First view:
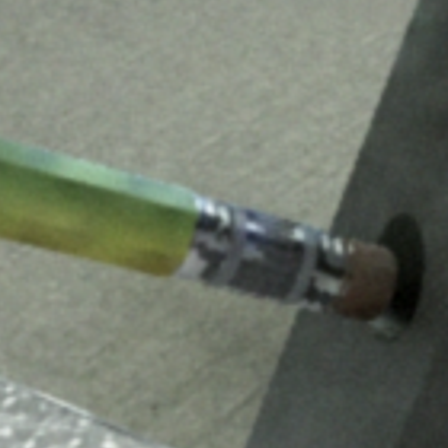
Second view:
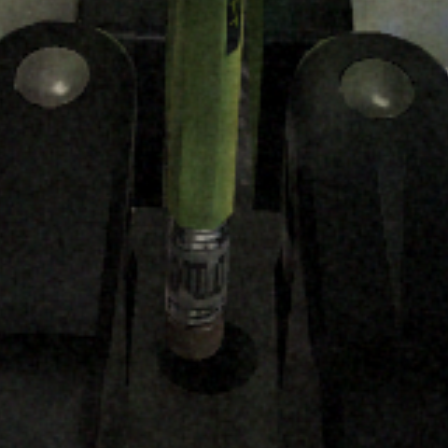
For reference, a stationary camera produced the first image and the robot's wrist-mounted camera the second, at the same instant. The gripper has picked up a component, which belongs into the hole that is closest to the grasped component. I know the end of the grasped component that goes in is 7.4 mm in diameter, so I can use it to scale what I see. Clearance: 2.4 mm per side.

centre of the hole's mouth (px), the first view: [393, 278]
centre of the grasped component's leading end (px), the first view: [380, 286]
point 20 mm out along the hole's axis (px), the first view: [183, 244]
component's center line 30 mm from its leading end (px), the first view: [56, 202]
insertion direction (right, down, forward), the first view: [0.85, 0.18, 0.50]
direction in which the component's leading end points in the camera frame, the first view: [0.81, 0.26, 0.53]
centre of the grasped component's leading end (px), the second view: [193, 338]
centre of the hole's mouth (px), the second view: [207, 354]
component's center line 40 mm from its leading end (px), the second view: [206, 55]
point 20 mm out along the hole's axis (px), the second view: [215, 208]
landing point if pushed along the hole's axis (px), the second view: [193, 352]
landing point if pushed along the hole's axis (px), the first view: [399, 289]
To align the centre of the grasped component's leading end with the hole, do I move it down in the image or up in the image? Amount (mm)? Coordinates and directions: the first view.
up, 0.8 mm
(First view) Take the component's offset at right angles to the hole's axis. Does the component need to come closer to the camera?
No.
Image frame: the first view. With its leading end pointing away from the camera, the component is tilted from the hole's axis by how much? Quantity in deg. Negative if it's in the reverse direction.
3
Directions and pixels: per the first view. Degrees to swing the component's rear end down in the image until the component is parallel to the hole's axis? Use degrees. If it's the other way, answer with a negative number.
5
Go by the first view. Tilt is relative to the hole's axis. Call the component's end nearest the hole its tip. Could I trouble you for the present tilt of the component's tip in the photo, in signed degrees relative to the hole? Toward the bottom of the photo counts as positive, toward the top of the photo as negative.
+5°
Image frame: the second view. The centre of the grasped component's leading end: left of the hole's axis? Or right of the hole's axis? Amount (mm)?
left, 1.7 mm
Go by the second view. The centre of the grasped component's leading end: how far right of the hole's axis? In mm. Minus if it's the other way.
-1.7
